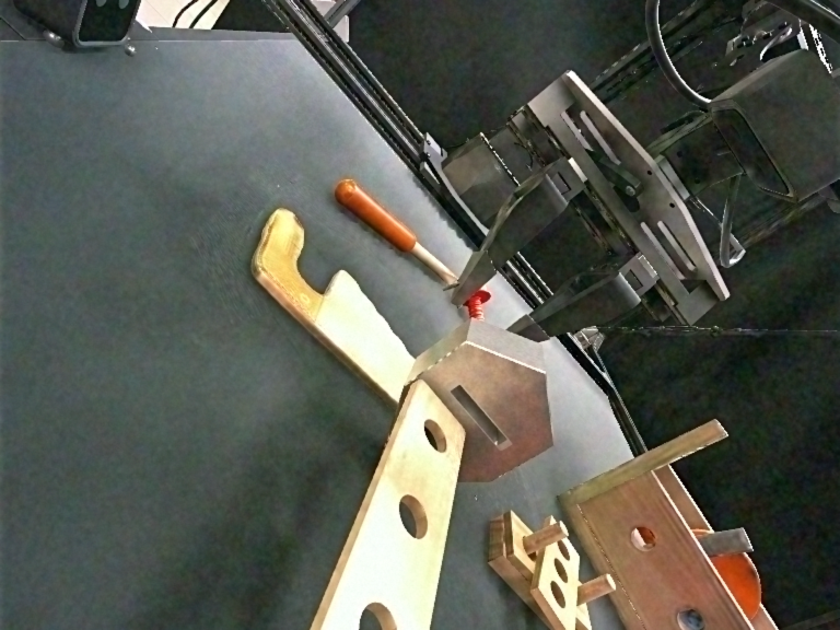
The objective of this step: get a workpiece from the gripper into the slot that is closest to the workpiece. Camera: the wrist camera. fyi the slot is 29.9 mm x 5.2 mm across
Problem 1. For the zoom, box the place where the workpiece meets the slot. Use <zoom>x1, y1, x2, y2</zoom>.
<zoom>250, 270, 610, 630</zoom>
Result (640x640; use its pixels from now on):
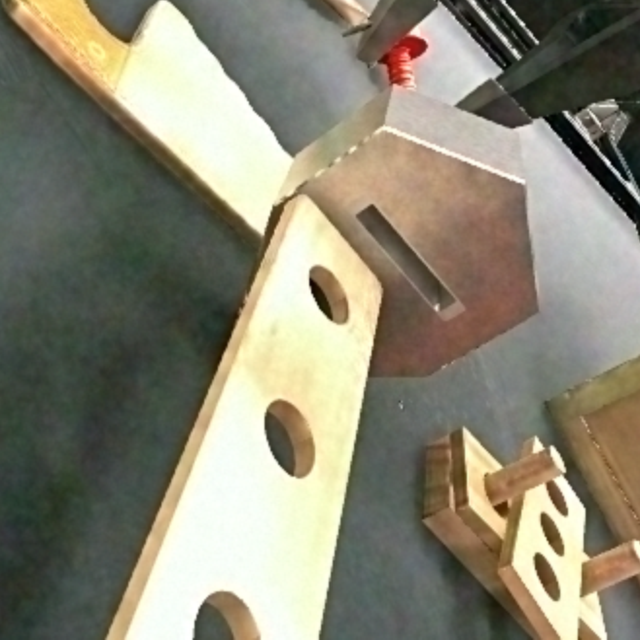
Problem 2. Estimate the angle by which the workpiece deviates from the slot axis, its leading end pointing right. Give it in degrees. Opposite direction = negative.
0
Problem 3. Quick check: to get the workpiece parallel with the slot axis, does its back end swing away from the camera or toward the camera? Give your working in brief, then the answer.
Leading end at (336, 242)
50 mm back along its center line: (288, 406)
If it were straight, that would be at (293, 393)
The difference has a component of 14.1 px away from the camera
At about 4.8 px/mm, that's 14.1 / 4.8 = 2.9 mm
Its back end leans asin(2.9 / 50) = 3° that way, so its leading end points toward the camera
Final answer: toward
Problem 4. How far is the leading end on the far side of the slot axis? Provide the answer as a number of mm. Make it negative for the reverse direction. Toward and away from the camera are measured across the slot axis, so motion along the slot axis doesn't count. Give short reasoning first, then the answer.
Leading end at (336, 242), slot at (406, 258)
Gap along the axis ≈ 2.3 mm
Pushed straight in, it lands at (337, 237)
Its miss has a component of 5.6 px toward the camera
Scale that way ≈ 3.92 px/mm
Offset = 5.6 / 3.92 = 1.4 mm
Final answer: -1.4
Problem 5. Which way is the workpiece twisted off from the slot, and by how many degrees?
Clockwise, 2°
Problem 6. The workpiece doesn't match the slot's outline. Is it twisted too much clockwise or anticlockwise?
clockwise
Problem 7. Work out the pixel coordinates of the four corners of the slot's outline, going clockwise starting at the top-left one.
(354, 215), (372, 203), (457, 301), (438, 312)
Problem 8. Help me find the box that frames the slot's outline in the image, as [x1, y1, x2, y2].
[354, 203, 457, 312]
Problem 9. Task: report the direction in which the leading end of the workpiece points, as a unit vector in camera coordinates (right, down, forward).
[0.19, -0.38, 0.90]
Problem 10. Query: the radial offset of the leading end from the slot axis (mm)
15.8
